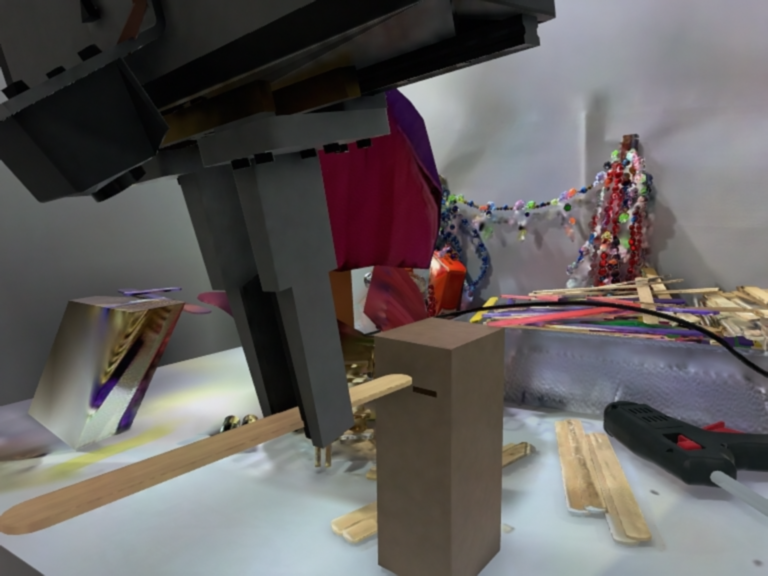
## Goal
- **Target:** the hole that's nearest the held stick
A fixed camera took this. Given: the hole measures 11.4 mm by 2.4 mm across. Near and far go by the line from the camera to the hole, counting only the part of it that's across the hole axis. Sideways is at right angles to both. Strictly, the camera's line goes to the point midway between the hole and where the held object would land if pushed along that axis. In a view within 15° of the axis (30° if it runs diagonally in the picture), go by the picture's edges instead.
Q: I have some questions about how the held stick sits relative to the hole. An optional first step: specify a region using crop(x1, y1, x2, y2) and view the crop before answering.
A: crop(340, 310, 480, 450)
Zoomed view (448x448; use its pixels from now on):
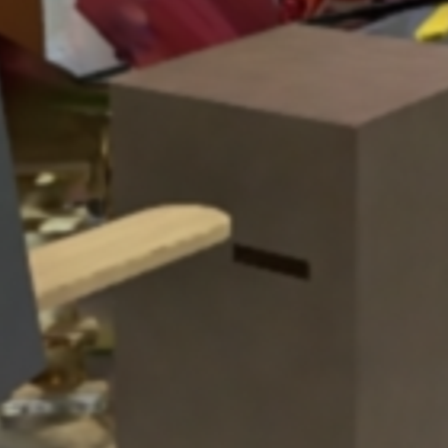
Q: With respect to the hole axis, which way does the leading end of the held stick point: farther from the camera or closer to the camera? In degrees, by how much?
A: 1° farther
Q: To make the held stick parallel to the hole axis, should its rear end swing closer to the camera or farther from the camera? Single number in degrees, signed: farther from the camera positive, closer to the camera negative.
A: 1
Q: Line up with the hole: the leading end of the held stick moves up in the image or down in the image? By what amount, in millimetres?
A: 7.8 mm down
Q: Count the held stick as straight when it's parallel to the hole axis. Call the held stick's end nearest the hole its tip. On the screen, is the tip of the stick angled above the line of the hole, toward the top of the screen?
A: No
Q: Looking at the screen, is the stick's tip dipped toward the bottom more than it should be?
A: Yes
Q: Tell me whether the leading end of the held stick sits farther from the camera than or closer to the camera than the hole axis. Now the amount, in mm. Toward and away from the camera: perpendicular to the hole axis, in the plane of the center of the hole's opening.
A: 7.8 mm closer
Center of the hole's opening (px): x=270, y=261
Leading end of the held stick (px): x=210, y=214
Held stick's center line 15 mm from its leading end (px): x=127, y=245
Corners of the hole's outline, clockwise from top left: x=232, y=242, x=309, y=261, x=309, y=281, x=232, y=261
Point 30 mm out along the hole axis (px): x=113, y=337
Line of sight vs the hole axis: 39°
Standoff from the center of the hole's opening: 15.8 mm
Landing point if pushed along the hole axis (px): x=288, y=181
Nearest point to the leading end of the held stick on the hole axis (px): x=192, y=299
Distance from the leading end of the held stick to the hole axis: 11.0 mm
